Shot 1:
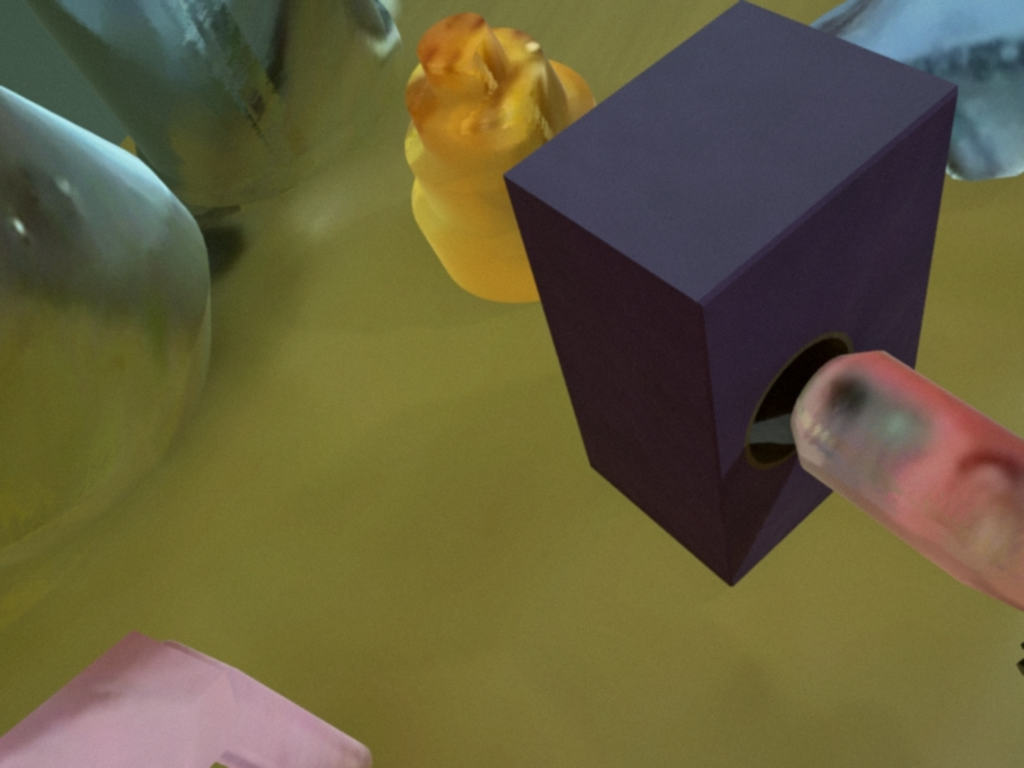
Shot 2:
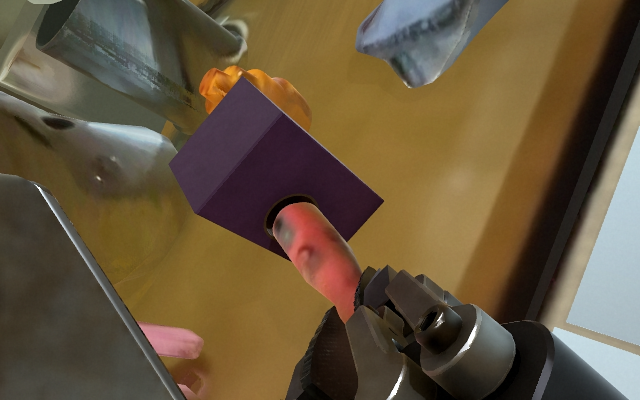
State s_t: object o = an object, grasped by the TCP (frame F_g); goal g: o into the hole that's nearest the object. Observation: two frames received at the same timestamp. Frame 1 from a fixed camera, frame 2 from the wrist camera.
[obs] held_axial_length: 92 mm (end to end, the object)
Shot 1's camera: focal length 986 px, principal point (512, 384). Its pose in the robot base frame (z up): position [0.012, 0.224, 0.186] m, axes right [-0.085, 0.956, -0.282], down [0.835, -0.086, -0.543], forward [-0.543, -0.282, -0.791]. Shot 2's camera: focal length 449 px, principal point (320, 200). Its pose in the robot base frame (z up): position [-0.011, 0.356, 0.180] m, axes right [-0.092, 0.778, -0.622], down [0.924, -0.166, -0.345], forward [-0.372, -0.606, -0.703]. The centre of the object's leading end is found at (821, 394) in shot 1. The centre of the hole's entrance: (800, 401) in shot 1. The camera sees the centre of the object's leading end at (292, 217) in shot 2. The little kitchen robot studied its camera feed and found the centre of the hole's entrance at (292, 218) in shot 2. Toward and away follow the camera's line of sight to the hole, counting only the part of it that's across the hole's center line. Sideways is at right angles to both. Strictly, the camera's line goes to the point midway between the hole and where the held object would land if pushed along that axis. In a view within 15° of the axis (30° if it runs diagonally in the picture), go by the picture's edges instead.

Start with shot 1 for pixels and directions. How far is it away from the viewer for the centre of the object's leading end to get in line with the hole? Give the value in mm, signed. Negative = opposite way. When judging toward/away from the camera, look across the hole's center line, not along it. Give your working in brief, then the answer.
Shot 1: leading end at (821, 394), hole at (800, 401)
Shot 2: leading end at (292, 217), hole at (292, 218)
Let g be the gap along the axis, d the offset away from shot 1's camera, and s the offset downward in shot 1
s ≈ -2.7 mm
In shot 1 it looks 2.0 mm out along the axis: 0.93 g + 0.38 d = 2.0
In shot 2 it looks 0.2 mm across the axis (right is positive): 0.68 d - 0.73 s = 0.2
Solving: g = 3.2 mm, d = -2.6 mm
Final answer: 2.6

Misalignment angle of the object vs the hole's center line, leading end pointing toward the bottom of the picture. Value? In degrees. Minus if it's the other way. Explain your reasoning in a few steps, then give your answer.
Leading end at (821, 394)
30 mm back along its center line: (989, 511)
If it were straight, that would be at (992, 508)
The difference has a component of 4.4 px toward the bottom of the picture
At about 7.22 px/mm, that's 4.4 / 7.22 = 0.6 mm
Its tail end leans asin(0.6 / 30) = 1° that way, so its leading end points toward the top of the picture
Final answer: -1

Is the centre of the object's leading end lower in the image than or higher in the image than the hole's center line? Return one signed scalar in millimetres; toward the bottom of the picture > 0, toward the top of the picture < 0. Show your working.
Leading end at (821, 394), hole at (800, 401)
Gap along the axis ≈ 3.2 mm
Pushed straight in, it lands at (805, 384)
Its miss has a component of 17.0 px toward the top of the picture
Scale that way ≈ 6.26 px/mm
Offset = 17.0 / 6.26 = 2.7 mm
Final answer: -2.7
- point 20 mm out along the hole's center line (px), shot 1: (905, 472)
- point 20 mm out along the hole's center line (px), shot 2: (313, 244)
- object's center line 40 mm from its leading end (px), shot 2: (338, 278)
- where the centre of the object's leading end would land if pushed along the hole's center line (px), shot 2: (289, 213)

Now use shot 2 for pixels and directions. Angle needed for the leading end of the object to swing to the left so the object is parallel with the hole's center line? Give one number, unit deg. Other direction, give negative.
1
